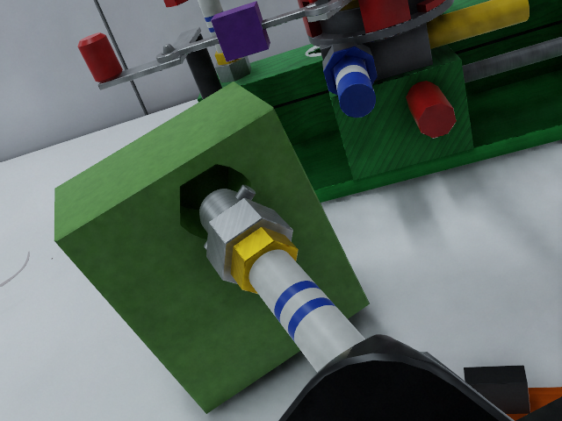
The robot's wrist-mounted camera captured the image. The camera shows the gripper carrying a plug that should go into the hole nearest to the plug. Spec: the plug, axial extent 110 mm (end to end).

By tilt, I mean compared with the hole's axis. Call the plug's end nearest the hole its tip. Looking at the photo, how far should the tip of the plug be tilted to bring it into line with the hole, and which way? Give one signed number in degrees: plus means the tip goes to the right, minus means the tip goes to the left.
8.4°
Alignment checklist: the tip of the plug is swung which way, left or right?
left
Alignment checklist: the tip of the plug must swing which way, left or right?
right
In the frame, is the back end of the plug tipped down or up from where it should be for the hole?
down
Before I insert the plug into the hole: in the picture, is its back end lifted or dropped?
Dropped
